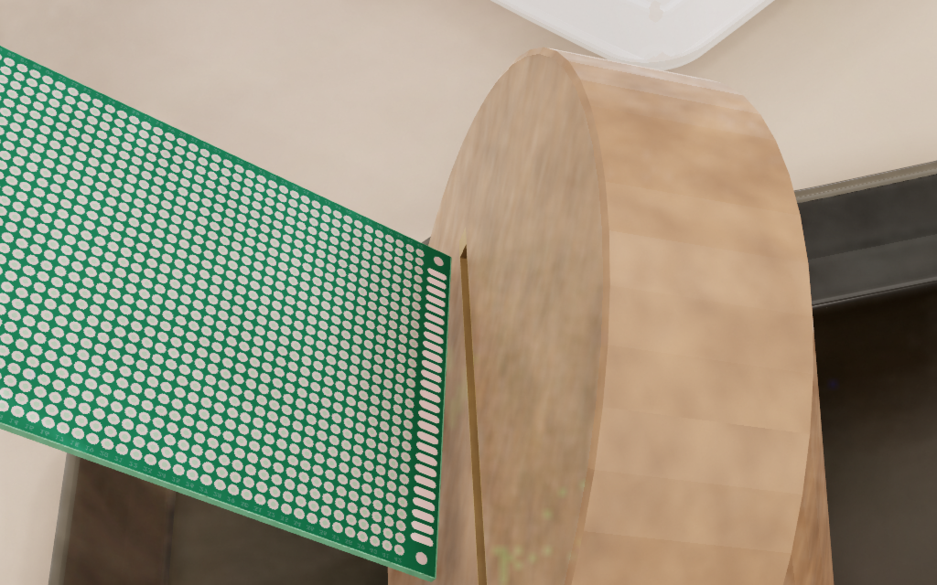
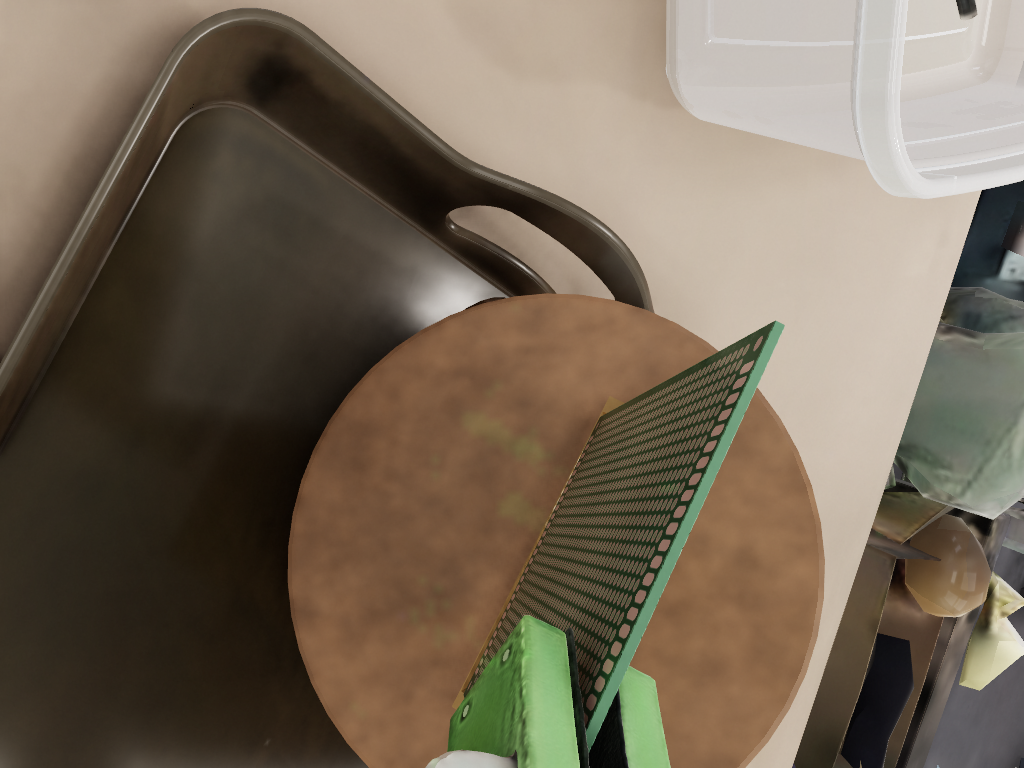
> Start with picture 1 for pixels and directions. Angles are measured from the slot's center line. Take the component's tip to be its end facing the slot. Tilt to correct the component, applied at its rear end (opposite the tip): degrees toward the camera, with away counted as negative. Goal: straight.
-11°

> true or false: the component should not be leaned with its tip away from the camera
true

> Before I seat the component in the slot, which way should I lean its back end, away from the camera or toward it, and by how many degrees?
Away from the camera, by 11 degrees.

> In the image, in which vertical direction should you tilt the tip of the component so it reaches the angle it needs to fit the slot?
Up

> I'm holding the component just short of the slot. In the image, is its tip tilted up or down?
Down

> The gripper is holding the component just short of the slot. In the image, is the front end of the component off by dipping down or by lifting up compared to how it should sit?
down
